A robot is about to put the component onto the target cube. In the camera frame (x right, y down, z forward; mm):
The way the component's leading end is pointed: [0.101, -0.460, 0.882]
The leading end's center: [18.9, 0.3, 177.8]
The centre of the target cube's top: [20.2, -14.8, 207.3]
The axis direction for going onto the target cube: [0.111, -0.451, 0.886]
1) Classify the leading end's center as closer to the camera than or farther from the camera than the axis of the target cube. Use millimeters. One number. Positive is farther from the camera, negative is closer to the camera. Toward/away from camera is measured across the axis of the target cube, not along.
0
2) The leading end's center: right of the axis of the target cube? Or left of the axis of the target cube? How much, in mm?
2 mm right
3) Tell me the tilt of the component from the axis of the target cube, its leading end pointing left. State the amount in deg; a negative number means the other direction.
1
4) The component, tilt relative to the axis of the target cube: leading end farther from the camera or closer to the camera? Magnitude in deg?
1° closer
